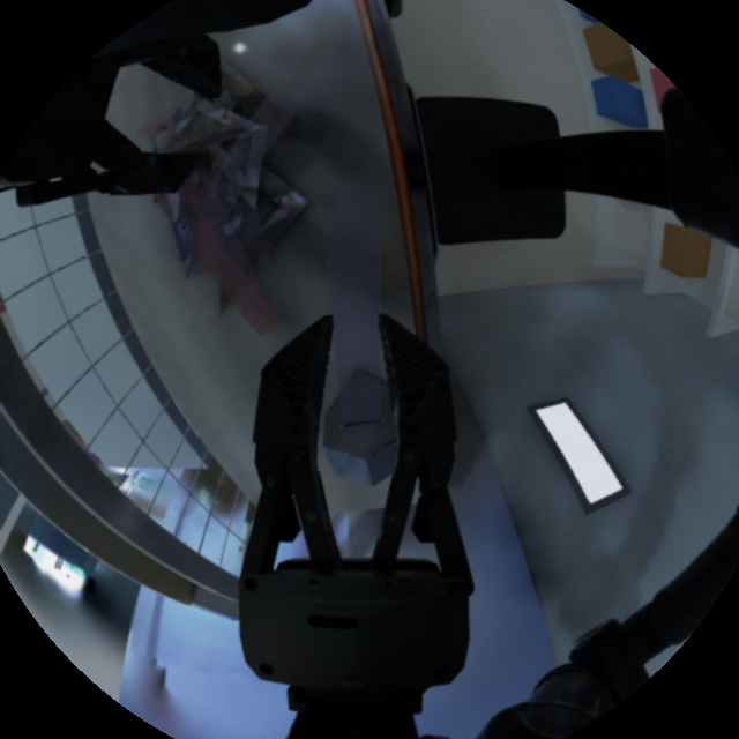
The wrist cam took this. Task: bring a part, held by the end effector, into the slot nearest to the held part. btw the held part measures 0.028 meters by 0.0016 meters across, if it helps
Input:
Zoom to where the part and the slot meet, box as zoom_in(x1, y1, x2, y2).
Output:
zoom_in(290, 310, 430, 450)
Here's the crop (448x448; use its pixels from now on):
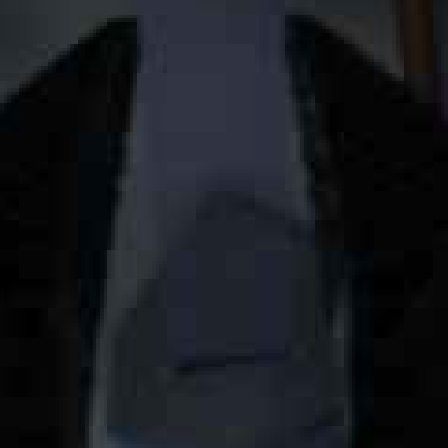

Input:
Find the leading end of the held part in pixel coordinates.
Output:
(228, 354)

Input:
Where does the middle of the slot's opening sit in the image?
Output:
(231, 360)

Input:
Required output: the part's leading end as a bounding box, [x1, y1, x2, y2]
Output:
[169, 348, 286, 359]

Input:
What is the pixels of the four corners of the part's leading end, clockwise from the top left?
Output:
(169, 354), (286, 348), (286, 353), (169, 359)

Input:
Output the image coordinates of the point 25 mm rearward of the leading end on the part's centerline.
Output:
(224, 280)

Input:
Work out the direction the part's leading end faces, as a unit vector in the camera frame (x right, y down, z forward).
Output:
[0.01, 0.78, 0.62]

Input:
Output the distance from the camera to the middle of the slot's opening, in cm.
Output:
22.4 cm

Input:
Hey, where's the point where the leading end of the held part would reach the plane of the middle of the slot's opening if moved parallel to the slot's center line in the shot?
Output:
(230, 362)

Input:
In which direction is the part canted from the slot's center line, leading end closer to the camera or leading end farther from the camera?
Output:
farther

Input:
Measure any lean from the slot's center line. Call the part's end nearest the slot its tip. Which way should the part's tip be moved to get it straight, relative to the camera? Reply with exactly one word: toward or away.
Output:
toward

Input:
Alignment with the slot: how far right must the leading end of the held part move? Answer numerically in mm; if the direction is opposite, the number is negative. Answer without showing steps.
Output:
0.4

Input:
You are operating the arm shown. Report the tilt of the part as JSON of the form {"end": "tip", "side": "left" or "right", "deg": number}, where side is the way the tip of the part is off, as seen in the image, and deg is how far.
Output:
{"end": "tip", "side": "left", "deg": 7}

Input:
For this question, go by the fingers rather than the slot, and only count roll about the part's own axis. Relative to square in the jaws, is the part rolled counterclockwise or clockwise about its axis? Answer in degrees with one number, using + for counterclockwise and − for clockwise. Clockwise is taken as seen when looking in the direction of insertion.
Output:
3

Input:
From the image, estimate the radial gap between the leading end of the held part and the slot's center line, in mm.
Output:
0.6
